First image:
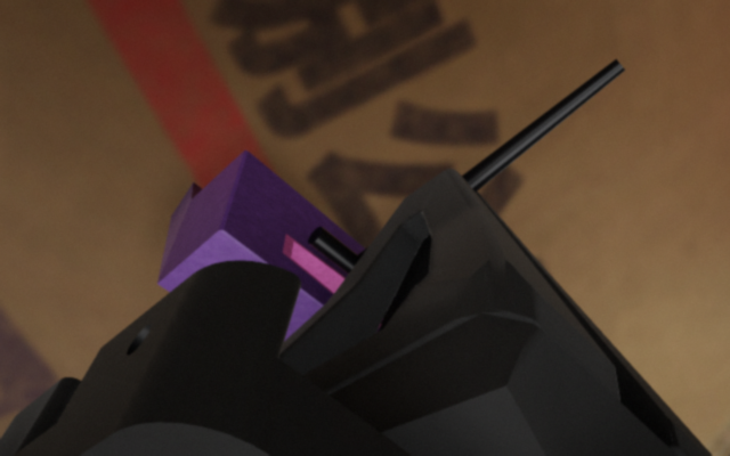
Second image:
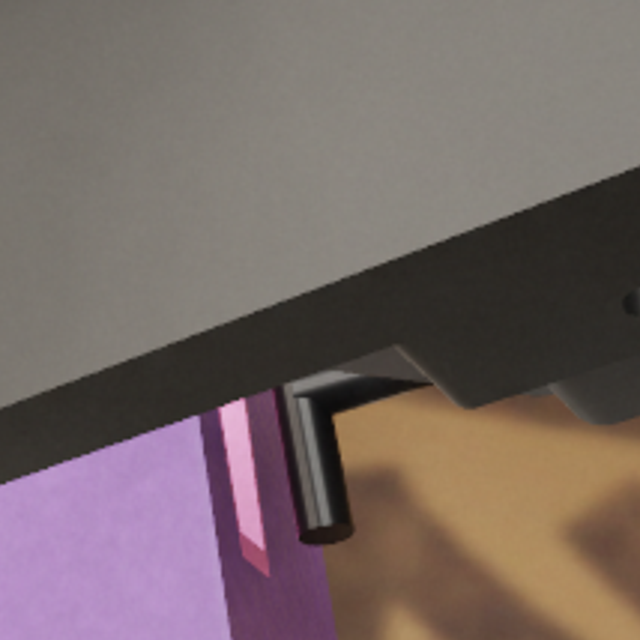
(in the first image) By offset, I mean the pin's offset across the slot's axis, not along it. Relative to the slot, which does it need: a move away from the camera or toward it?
toward
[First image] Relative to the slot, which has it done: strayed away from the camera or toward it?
away
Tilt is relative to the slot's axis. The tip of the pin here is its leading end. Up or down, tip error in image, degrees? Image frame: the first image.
Down 2°
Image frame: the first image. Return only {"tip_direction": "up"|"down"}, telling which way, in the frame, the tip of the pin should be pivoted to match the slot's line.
{"tip_direction": "up"}
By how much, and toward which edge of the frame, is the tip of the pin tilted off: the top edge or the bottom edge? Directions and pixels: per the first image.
2° toward the bottom edge
